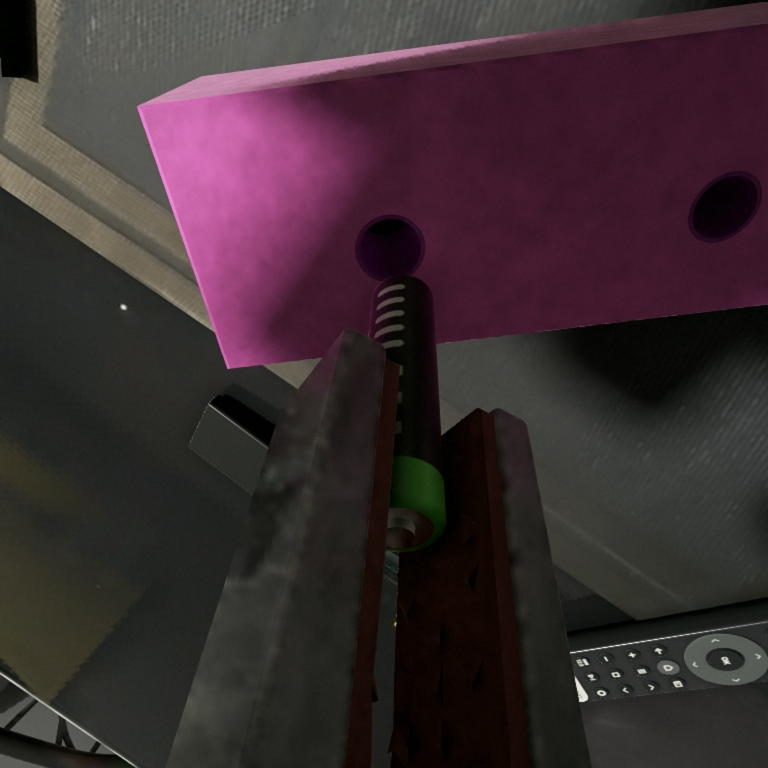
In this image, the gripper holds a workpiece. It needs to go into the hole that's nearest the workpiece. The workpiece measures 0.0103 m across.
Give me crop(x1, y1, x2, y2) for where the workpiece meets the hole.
crop(240, 60, 650, 470)
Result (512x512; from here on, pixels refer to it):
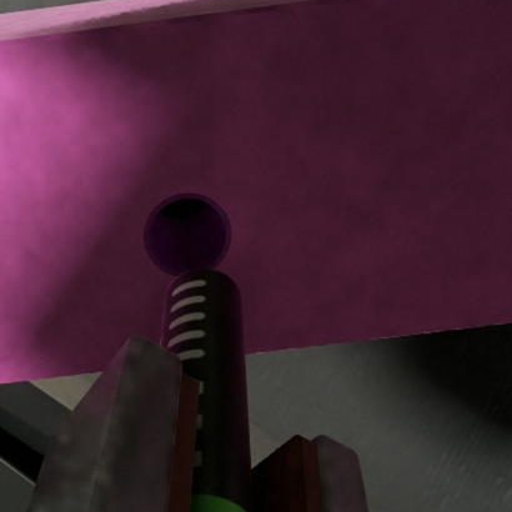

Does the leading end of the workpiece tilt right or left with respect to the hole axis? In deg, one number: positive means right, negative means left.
6

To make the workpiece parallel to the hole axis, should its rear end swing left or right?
Right

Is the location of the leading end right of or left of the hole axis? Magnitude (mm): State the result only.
Right, 1 mm

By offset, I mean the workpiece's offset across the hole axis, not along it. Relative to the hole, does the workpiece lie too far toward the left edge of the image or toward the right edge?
It lies too far toward the right edge.

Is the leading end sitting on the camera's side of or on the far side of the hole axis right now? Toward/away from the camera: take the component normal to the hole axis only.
Camera's side

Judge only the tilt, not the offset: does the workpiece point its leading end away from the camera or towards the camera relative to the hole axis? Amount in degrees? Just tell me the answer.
Towards, 6°

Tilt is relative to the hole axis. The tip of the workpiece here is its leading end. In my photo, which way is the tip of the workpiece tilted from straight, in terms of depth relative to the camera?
Toward the camera
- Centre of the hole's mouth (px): (187,236)
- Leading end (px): (203,299)
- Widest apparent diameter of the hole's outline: 77 px
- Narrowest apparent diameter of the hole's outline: 73 px
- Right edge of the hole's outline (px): (225,229)
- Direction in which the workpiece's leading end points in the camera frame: [0.04, -0.67, 0.74]
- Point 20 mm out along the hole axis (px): (196,289)
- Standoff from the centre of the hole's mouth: 28 mm
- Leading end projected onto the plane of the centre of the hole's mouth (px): (190,224)
